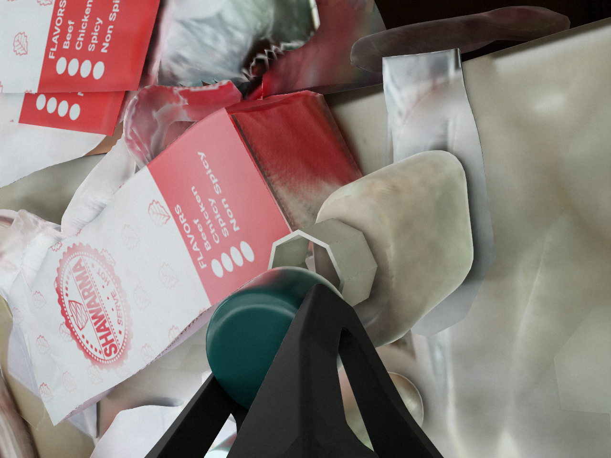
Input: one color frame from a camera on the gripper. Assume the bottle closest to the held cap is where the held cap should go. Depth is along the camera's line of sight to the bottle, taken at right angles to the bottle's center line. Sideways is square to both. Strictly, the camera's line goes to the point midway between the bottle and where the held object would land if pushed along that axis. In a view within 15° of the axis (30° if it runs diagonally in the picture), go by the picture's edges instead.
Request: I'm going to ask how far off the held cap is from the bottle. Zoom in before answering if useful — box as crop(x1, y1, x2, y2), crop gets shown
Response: crop(190, 170, 460, 440)
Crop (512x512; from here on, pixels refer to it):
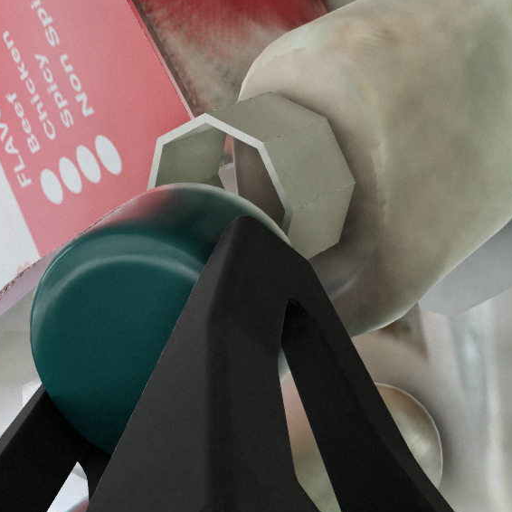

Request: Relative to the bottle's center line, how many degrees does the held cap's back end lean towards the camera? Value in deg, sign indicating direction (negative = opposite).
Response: +16

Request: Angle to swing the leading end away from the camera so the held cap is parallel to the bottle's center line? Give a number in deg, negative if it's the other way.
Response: -16

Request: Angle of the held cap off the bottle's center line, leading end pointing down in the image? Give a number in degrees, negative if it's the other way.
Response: -9
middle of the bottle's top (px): (215, 205)
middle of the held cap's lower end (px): (198, 294)
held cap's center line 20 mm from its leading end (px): (146, 348)
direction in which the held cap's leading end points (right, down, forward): [0.34, -0.22, 0.91]
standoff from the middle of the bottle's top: 11.1 mm
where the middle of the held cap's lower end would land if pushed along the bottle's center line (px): (241, 272)
